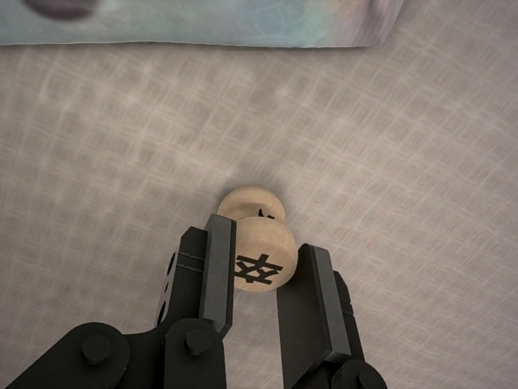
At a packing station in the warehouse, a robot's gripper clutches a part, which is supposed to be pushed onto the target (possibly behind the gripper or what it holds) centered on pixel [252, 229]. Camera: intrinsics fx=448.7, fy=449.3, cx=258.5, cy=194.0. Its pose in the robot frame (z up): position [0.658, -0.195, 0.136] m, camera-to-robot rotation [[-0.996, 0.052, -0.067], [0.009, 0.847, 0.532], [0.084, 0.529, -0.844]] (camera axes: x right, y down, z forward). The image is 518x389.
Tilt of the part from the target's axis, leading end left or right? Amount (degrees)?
right, 6 degrees
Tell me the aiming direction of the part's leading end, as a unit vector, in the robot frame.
[-0.09, -0.15, -0.98]
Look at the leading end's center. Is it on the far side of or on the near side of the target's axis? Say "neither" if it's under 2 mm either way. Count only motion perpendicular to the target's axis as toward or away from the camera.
near side
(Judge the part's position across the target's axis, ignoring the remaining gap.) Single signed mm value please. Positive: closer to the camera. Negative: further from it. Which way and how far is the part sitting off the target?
6.9
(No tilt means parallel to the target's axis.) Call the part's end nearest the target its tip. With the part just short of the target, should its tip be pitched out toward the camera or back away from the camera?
Back away from the camera
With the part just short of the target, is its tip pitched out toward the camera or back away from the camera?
Out toward the camera
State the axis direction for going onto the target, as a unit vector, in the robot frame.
[0.00, 0.00, -1.00]
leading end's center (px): (256, 241)
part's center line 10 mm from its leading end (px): (256, 266)
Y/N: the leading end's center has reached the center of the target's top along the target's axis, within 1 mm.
no
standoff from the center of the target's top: 16.0 mm
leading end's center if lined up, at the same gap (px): (255, 259)
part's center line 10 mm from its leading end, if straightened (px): (259, 262)
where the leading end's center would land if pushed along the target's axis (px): (253, 212)
